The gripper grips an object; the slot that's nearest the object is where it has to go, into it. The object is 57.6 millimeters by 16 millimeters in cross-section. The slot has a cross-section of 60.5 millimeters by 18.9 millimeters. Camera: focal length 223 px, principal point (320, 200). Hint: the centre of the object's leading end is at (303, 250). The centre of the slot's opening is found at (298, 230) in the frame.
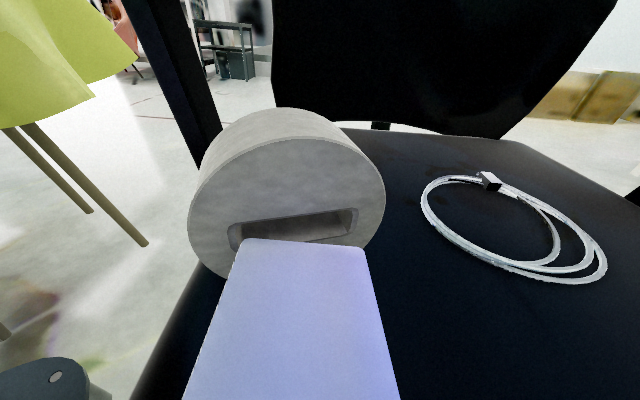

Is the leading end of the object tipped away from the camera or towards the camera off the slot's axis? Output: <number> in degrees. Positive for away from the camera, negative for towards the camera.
5.9

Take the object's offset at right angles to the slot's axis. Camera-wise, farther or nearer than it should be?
Farther

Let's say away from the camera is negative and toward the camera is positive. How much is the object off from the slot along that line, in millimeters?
-1.6 mm

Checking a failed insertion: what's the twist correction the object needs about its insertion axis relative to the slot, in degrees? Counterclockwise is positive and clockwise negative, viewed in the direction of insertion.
4.3°

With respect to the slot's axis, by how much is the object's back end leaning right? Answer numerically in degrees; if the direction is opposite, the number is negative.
-14.3
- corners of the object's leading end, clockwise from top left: (244, 235), (363, 245), (356, 264), (245, 256)
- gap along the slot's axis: 12.8 mm
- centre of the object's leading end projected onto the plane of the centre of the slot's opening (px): (298, 232)
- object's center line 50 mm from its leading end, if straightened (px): (339, 373)
